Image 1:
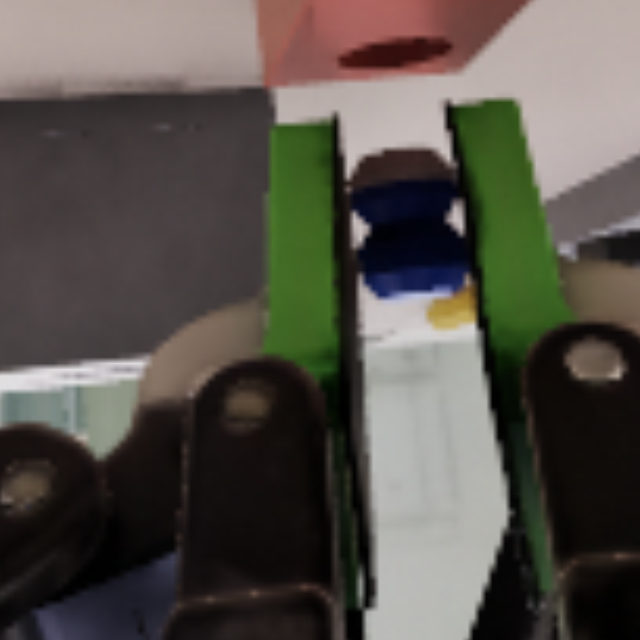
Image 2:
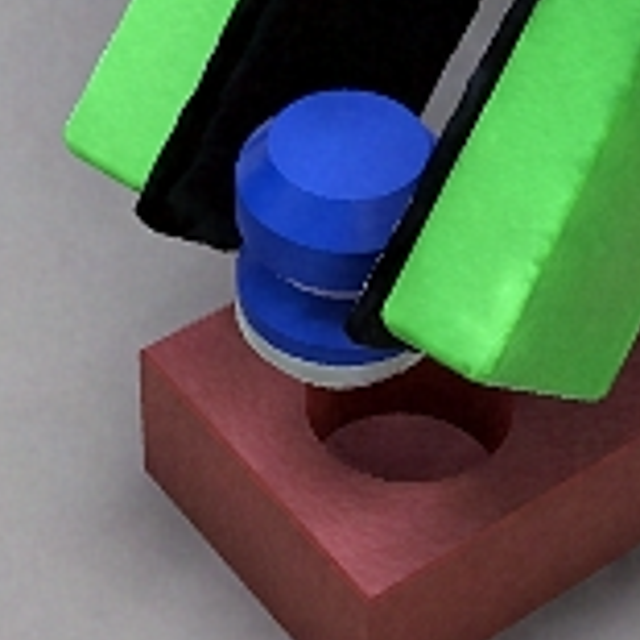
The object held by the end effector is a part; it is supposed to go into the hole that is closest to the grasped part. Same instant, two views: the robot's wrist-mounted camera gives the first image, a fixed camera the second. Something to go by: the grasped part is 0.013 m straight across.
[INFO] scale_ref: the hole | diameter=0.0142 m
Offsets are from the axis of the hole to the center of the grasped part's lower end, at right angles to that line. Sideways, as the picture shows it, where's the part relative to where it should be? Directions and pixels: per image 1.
Too far left

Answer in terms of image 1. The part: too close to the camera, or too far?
Too far

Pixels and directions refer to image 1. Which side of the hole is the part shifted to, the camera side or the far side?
The far side, 6.1 mm.
